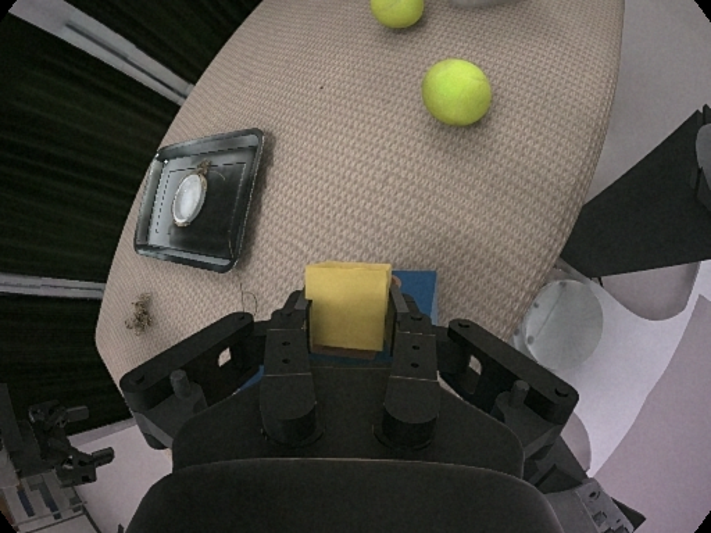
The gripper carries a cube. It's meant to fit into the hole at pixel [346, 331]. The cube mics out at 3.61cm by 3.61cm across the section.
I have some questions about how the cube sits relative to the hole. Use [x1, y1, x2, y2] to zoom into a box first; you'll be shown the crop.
[240, 220, 480, 460]
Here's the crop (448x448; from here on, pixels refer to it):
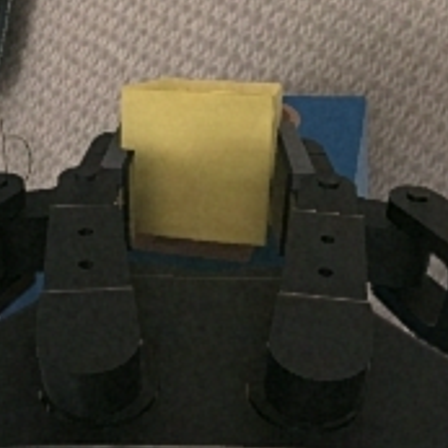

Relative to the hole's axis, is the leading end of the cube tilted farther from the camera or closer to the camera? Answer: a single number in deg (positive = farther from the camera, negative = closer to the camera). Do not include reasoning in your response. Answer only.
-18

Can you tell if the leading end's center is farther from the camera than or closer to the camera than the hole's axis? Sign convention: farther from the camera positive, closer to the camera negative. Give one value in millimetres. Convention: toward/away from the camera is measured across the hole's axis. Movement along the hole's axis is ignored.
-21.7

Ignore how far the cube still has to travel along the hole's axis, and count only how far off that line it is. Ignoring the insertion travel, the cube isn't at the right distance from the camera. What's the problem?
It's too close to the camera.

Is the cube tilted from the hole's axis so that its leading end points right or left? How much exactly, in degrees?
left, 11 degrees

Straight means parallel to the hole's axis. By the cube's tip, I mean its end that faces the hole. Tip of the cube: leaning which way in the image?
Left

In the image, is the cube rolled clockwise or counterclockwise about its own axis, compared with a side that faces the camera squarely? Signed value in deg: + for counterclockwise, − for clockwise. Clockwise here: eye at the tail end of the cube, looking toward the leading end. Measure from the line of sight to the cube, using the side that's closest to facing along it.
-10

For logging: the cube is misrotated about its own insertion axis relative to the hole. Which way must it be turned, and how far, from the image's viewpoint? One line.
clockwise 9 degrees

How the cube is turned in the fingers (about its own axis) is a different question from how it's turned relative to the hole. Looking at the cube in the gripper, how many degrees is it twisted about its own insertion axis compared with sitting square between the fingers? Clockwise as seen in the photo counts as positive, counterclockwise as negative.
10°

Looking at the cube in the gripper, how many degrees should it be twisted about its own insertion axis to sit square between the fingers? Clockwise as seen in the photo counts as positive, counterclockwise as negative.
-10°
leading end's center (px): (204, 218)
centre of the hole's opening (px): (198, 209)
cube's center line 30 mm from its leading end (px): (208, 108)
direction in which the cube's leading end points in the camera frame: [-0.04, 1.00, 0.08]
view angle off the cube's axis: 72 degrees
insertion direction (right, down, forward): [0.13, 0.91, 0.39]
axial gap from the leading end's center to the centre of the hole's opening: 12.0 mm
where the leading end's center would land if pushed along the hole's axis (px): (210, 251)
